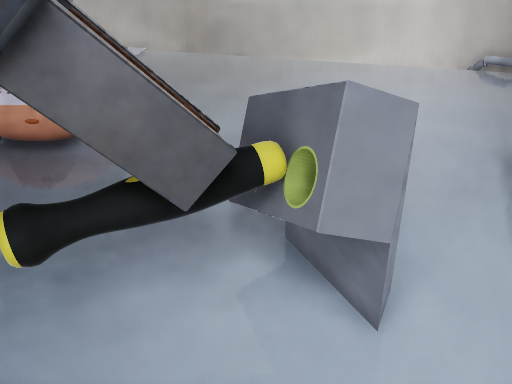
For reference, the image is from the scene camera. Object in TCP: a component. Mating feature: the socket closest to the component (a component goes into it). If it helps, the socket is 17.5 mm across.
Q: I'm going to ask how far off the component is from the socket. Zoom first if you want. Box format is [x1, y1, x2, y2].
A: [200, 60, 380, 240]
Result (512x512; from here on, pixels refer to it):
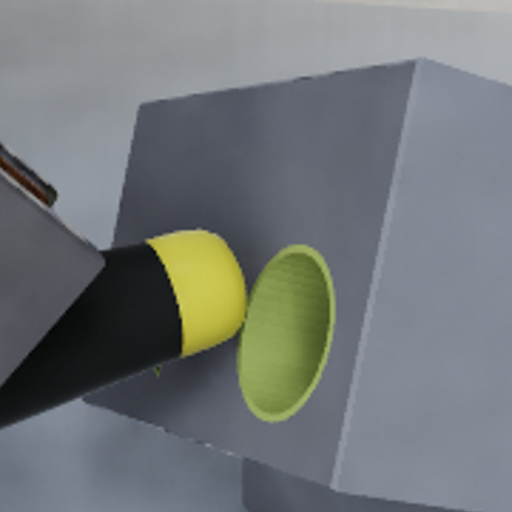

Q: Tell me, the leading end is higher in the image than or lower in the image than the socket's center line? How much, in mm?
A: Higher, 4.8 mm

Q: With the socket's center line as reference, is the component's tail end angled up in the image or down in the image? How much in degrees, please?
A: Down, 27°

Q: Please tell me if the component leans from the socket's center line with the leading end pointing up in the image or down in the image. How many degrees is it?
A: Up, 27°

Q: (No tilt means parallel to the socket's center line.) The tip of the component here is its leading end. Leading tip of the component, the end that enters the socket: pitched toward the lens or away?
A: Toward the lens

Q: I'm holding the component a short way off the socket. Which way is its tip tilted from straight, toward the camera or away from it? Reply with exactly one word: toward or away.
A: toward

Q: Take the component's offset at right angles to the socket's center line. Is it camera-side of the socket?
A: No.

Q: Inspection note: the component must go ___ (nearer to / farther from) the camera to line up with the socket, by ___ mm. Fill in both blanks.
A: Nearer to, 10.2 mm

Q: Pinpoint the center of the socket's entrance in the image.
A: x=283, y=333

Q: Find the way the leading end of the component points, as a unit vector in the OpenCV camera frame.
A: [0.92, -0.29, 0.27]

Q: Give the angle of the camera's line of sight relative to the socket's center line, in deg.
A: 59°

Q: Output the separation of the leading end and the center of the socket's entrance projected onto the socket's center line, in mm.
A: 1.7 mm

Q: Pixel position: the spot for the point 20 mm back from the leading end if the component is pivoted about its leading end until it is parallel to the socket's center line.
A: x=72, y=241

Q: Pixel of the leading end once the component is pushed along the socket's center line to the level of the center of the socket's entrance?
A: x=247, y=280

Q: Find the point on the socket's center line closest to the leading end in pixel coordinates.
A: x=269, y=330
